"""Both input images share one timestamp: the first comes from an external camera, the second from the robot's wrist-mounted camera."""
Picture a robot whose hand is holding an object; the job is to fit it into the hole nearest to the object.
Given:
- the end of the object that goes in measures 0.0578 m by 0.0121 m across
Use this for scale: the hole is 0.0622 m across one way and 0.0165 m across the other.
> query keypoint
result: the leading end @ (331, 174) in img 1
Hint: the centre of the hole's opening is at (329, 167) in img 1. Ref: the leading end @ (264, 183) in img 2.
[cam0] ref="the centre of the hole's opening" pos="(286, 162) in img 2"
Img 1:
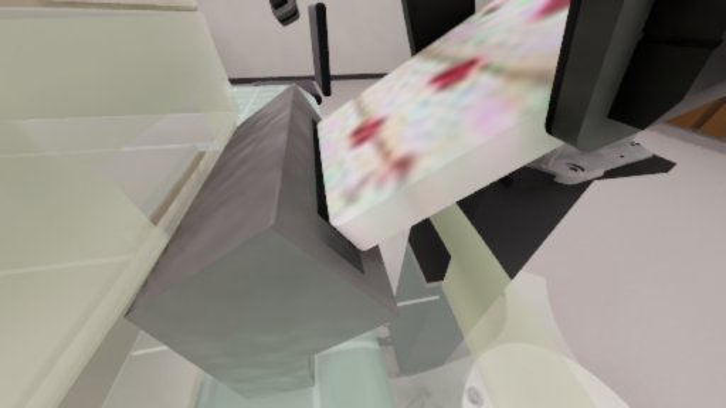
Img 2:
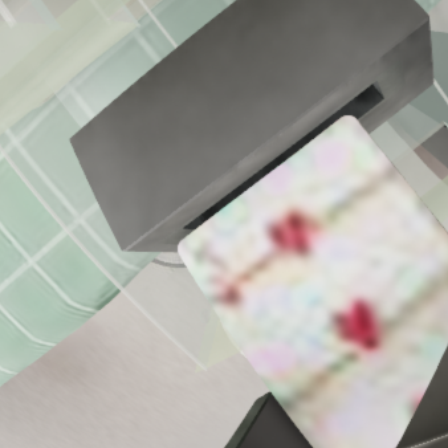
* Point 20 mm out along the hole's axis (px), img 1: (378, 135)
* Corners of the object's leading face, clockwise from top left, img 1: (314, 125), (332, 148), (358, 254), (329, 228)
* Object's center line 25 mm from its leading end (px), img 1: (400, 130)
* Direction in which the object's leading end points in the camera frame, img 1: [-0.85, 0.50, 0.19]
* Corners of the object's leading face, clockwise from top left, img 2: (174, 245), (345, 110), (353, 120), (195, 244)
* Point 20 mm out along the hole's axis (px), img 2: (329, 225)
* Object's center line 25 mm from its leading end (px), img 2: (320, 262)
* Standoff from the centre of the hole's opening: 1.4 mm
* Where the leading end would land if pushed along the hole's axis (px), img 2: (261, 179)
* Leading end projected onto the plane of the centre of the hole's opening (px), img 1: (328, 176)

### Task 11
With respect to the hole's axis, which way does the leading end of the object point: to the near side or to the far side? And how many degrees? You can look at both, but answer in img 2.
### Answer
0°

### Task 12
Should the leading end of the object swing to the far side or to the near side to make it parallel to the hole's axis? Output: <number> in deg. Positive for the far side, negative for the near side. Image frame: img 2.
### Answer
0

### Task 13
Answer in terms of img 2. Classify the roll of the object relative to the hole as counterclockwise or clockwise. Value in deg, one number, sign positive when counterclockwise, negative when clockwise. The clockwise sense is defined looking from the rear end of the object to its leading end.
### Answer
1

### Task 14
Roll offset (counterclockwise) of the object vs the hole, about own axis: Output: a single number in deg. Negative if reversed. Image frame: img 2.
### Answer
1
